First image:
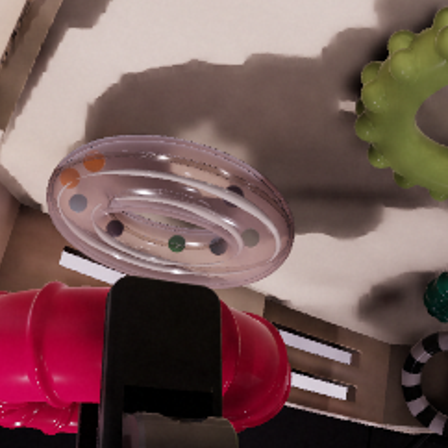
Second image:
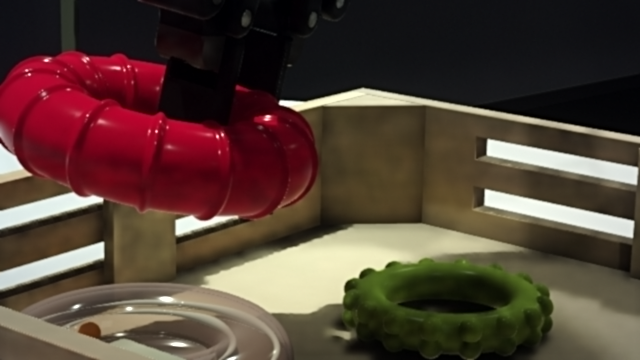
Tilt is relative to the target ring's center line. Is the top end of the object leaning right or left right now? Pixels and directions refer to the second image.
Right

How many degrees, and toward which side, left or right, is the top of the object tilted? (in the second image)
12 degrees, right

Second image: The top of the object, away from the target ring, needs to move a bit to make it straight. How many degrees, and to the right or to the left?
12° to the left

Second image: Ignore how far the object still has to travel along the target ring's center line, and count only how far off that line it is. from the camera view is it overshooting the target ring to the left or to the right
to the right

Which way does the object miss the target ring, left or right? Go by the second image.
right

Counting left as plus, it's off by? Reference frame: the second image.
-2.4 mm

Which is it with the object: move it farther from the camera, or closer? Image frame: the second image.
Move it closer to the camera, 26.0 mm.

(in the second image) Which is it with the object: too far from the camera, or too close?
Too far from the camera, 26.0 mm.

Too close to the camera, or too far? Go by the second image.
Too far.
